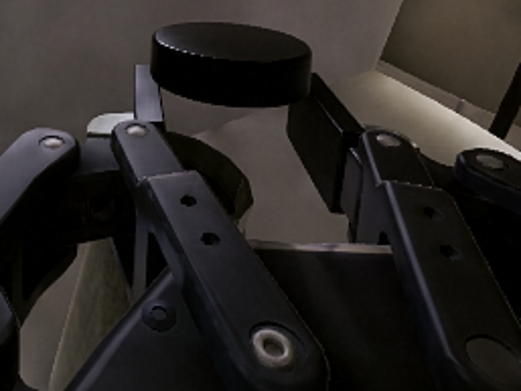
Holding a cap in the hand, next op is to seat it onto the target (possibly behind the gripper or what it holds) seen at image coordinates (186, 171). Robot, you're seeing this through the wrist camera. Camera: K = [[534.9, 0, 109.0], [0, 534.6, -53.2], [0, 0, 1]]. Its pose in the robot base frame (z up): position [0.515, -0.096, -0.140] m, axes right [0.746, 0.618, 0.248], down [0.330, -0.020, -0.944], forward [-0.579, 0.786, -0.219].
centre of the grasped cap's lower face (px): x=227, y=78
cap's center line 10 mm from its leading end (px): x=229, y=45
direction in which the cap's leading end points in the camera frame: [-0.04, 1.00, 0.09]
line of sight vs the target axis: 58 deg
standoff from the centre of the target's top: 27.1 mm
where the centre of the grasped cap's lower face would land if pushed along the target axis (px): x=200, y=158
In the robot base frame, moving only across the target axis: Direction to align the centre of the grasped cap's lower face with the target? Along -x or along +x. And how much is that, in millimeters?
0.8 mm +x
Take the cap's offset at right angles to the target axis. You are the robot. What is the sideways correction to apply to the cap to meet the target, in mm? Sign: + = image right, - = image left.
-2.7 mm
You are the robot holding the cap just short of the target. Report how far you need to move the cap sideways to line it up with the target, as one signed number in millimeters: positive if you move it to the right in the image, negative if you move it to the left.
-2.7 mm
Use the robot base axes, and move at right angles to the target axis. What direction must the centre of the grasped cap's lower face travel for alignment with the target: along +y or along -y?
-y
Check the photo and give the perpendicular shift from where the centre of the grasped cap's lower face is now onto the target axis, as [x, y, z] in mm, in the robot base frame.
[0.8, -9.9, 0.0]
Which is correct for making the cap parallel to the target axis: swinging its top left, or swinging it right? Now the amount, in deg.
14 deg right
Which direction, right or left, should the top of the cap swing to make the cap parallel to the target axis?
right
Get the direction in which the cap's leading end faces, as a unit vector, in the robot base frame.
[0.25, 0.03, -0.97]
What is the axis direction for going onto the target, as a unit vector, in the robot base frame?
[0.00, 0.00, -1.00]
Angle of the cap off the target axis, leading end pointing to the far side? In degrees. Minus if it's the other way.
-4
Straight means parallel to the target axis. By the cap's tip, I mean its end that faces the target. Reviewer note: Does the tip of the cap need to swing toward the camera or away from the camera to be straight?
The tip needs to swing 4° away from the camera.
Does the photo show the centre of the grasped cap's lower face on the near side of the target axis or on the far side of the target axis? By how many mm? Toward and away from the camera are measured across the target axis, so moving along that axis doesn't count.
9.6 mm to the far side
